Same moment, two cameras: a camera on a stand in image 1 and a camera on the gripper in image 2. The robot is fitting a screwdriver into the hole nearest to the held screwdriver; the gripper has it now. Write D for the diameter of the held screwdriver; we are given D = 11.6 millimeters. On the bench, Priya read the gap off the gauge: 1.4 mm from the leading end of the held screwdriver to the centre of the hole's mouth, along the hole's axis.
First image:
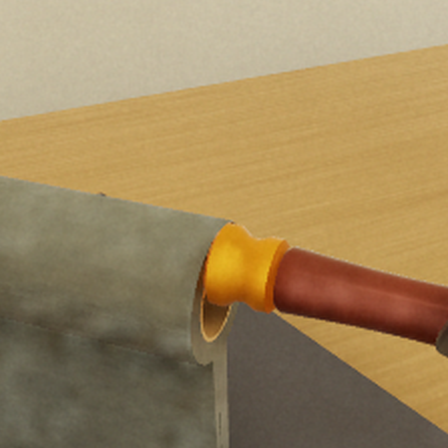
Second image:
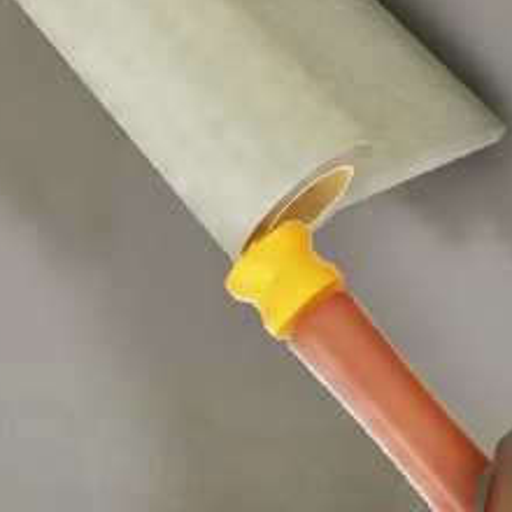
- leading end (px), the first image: (217, 262)
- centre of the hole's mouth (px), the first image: (219, 294)
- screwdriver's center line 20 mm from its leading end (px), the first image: (355, 295)
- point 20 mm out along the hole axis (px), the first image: (349, 322)
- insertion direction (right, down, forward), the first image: [-0.94, -0.21, 0.28]
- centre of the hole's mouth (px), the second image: (308, 207)
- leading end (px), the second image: (260, 250)
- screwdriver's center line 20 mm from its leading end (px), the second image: (377, 385)
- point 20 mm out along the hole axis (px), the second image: (421, 334)
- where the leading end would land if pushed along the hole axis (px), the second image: (252, 241)
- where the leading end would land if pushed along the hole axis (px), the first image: (208, 260)
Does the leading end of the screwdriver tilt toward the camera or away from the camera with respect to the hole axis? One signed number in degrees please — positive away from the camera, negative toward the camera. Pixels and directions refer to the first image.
-0.5
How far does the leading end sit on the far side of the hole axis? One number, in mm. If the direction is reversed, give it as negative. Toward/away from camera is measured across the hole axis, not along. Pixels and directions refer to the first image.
-8.1
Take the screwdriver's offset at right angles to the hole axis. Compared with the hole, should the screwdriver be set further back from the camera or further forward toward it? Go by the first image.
Further back
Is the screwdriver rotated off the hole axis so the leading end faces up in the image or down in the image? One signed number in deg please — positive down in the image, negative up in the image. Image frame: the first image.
-1.5
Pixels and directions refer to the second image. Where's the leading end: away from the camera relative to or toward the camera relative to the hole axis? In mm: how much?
toward, 5.1 mm
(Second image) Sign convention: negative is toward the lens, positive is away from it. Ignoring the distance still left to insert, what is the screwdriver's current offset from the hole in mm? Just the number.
-5.1
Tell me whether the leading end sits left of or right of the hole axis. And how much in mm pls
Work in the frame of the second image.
left, 7.6 mm
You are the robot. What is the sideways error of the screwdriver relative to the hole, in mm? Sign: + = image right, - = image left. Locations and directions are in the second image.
-7.6 mm
